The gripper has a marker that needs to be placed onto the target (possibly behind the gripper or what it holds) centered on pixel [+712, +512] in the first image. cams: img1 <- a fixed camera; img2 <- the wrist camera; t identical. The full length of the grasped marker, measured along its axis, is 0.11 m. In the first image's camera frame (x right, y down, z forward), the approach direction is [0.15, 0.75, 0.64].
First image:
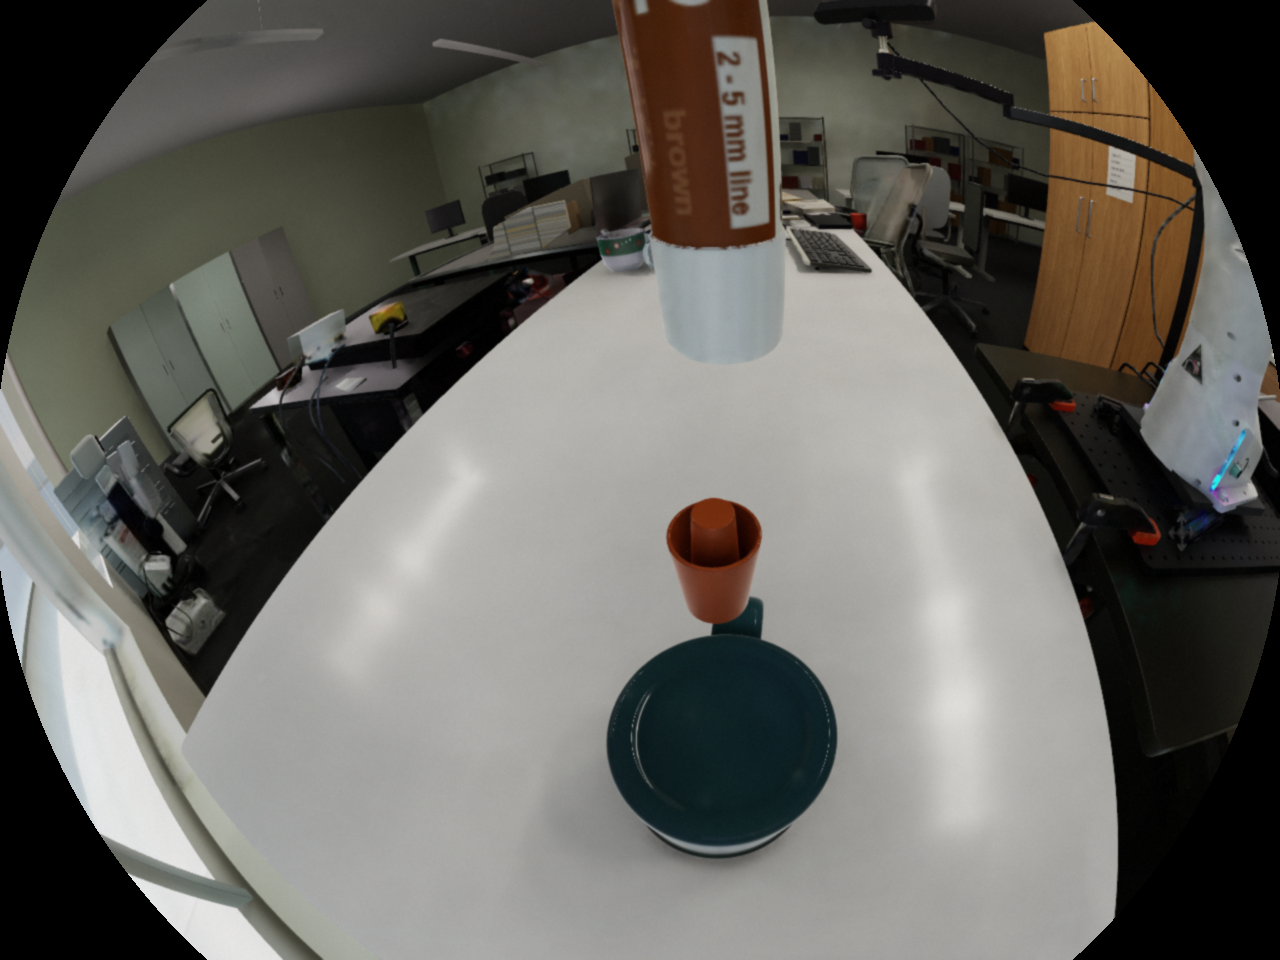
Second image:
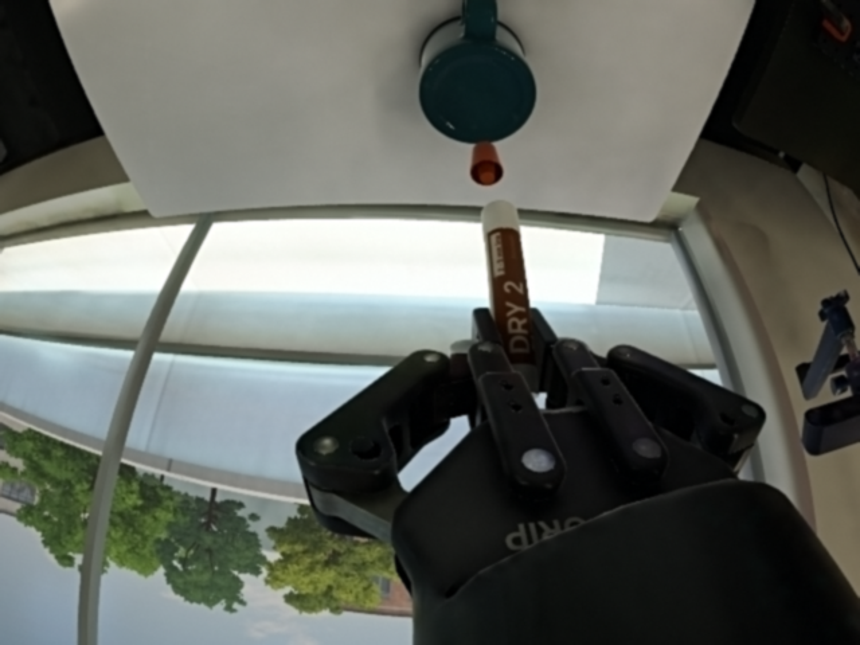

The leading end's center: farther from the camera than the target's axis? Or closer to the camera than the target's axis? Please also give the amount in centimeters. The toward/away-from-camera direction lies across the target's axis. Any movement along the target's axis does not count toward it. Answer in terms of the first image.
0.39 cm farther

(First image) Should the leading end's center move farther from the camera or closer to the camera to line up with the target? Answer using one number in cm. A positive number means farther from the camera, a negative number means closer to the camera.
-0.39

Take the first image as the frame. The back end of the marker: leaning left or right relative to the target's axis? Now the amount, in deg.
1° right

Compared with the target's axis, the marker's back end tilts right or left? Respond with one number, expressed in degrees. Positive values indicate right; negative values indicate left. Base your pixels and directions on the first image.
1

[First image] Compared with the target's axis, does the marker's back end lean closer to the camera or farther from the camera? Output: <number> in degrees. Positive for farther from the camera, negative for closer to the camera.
-8

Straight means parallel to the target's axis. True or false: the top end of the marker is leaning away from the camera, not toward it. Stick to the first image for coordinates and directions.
False

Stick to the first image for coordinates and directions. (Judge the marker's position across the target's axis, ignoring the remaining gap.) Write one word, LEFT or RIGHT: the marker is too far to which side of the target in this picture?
RIGHT

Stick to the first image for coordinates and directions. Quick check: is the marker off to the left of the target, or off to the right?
It's off to the right.
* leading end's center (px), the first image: (723, 334)
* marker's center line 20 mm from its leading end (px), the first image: (716, 204)
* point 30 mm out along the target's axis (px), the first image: (702, 366)
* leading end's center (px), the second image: (498, 211)
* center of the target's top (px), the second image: (487, 178)
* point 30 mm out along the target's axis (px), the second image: (491, 213)
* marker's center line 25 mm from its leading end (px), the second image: (504, 253)
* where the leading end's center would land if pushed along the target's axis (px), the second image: (493, 172)
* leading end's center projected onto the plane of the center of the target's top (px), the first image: (730, 497)
